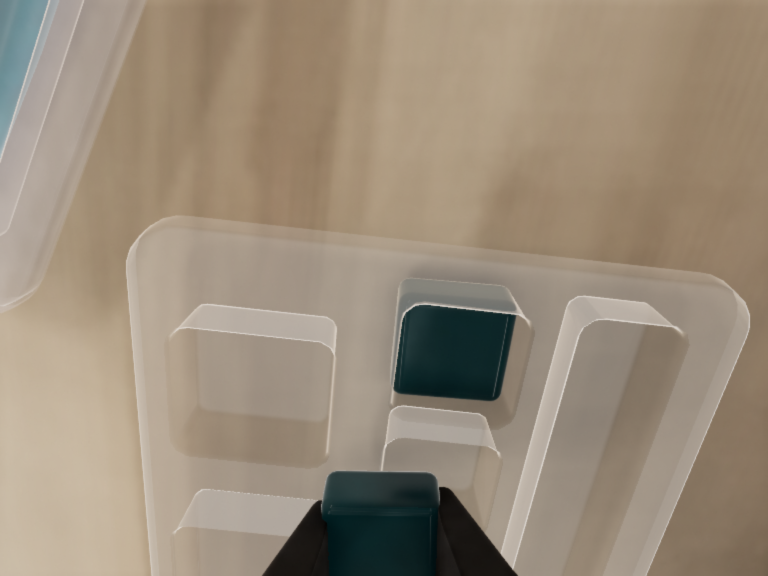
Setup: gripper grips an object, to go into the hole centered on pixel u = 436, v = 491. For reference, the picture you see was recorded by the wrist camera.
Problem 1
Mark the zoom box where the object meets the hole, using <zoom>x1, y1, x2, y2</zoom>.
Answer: <zoom>200, 226, 550, 576</zoom>
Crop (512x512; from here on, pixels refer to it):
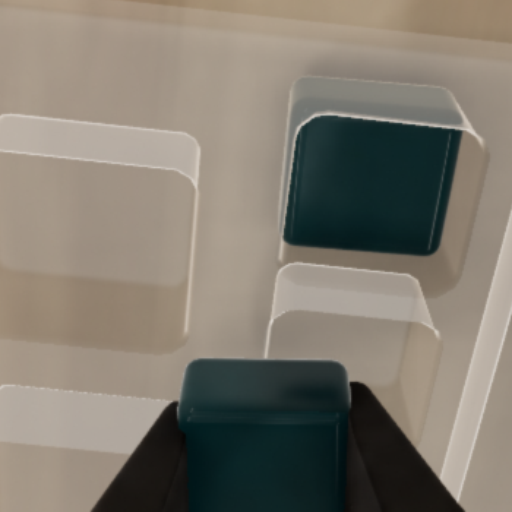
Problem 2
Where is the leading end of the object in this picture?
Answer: (267, 413)
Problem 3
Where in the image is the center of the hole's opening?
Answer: (345, 388)
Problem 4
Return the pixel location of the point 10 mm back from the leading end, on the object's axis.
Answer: (264, 477)
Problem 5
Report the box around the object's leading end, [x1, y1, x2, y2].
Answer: [185, 350, 347, 472]
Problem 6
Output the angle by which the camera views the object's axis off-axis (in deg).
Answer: 45°
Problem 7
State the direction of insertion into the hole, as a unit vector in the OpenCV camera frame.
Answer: [0.02, -0.41, 0.91]
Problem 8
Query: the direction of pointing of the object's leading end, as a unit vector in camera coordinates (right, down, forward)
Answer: [0.03, -0.40, 0.92]
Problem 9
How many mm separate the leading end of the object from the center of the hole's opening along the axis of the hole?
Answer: 3 mm
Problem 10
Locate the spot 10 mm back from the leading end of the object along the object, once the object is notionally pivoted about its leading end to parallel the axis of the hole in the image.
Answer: (264, 477)
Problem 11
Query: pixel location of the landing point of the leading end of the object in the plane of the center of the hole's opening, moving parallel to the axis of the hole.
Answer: (267, 396)
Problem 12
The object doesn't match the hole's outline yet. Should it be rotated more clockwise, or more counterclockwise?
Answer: It should be rotated more clockwise.
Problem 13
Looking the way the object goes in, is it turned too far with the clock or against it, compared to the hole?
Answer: Against it
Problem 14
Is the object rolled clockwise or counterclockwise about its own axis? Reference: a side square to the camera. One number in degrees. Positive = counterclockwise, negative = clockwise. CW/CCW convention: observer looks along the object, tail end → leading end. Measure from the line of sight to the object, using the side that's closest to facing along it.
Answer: 2
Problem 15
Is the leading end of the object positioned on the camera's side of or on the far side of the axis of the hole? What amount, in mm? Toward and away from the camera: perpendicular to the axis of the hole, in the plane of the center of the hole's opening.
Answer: far side, 1 mm
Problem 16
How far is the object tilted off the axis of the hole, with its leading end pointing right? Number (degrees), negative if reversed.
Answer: 0
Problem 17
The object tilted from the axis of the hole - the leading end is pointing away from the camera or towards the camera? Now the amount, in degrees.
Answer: away, 1°
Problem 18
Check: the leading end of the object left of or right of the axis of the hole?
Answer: left
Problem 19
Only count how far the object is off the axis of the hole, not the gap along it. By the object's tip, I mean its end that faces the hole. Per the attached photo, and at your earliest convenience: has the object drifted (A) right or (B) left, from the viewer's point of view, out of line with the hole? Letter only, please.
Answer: B
